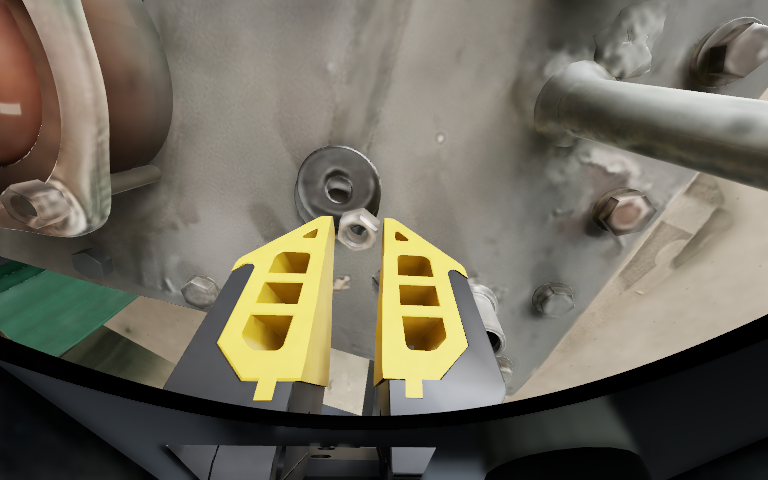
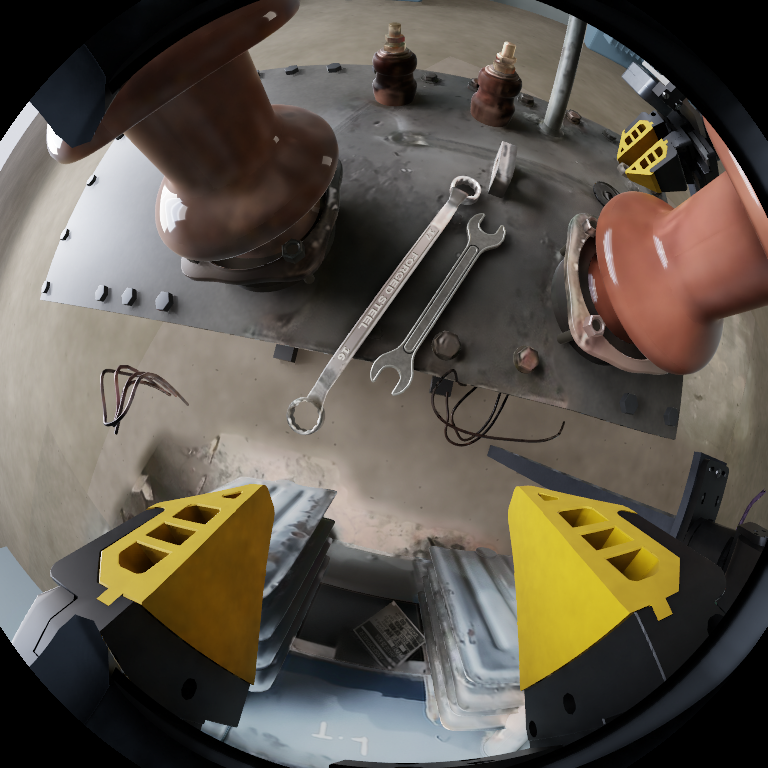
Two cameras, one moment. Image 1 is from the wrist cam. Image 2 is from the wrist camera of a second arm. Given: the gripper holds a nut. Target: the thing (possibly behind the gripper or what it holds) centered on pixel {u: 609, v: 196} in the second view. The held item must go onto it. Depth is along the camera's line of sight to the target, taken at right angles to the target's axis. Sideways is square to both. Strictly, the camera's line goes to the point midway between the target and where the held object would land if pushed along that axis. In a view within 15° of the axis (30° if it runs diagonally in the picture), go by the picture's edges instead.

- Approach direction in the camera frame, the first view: [0.07, -0.44, 0.89]
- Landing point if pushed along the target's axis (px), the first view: (369, 201)

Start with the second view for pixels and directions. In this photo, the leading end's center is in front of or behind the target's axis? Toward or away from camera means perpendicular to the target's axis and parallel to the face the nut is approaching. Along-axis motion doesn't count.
Behind

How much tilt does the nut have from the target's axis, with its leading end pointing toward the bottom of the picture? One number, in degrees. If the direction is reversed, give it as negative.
-5

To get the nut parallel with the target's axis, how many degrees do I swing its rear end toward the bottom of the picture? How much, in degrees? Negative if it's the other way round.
-5
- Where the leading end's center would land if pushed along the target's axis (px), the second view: (608, 186)
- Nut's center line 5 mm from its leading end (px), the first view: (358, 232)
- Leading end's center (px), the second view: (622, 171)
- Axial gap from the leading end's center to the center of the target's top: 31.2 mm
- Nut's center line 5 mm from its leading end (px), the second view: (625, 169)
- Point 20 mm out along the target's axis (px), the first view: (329, 203)
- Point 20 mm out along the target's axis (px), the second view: (618, 187)
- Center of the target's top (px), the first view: (338, 190)
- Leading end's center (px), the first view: (360, 226)
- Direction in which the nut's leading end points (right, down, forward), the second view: [-0.07, 0.04, 1.00]

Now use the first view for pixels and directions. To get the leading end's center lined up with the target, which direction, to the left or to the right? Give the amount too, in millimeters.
16.4 mm left

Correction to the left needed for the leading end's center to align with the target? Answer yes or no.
Yes
